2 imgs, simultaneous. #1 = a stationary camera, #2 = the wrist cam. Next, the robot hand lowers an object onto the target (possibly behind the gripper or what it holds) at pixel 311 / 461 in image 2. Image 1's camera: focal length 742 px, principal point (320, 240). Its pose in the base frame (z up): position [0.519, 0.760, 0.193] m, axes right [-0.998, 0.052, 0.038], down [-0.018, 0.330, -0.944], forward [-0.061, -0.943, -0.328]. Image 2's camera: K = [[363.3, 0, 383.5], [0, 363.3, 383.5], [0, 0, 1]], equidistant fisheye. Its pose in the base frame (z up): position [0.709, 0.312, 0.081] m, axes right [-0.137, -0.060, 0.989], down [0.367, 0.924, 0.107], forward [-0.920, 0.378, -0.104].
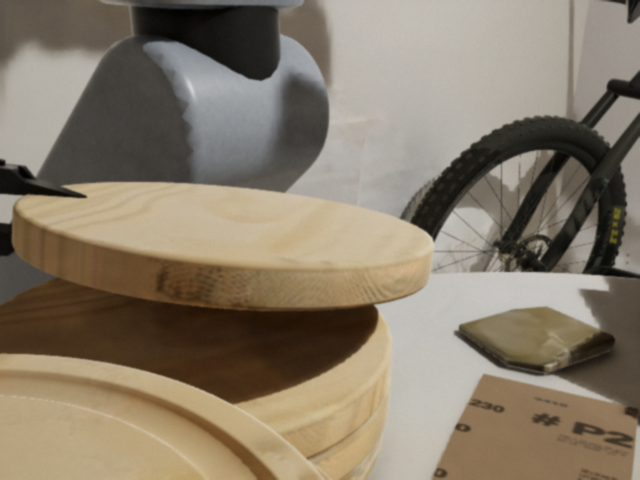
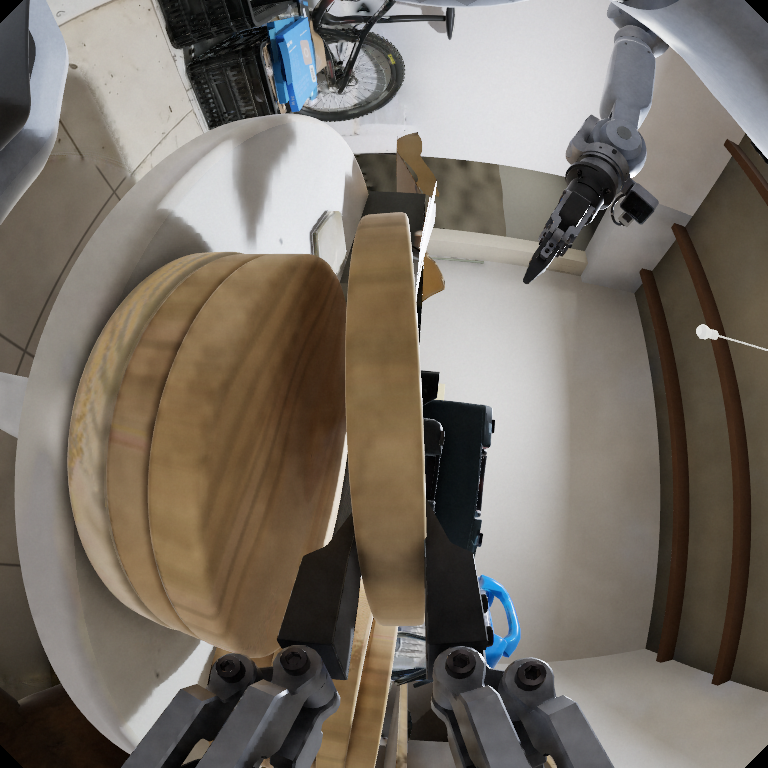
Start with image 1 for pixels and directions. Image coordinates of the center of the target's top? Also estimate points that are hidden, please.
(187, 325)
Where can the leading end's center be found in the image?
(228, 250)
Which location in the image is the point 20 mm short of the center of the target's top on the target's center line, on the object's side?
(186, 288)
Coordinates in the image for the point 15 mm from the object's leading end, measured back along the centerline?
(231, 222)
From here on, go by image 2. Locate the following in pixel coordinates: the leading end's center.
(381, 420)
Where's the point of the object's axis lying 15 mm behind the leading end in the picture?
(410, 418)
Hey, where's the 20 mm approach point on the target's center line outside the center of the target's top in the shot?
(348, 467)
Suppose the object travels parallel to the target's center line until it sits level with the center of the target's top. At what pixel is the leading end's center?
(320, 412)
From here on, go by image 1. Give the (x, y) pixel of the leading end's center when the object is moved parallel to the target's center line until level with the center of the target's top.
(228, 310)
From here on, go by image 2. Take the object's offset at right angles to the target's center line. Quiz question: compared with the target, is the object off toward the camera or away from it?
Away from it
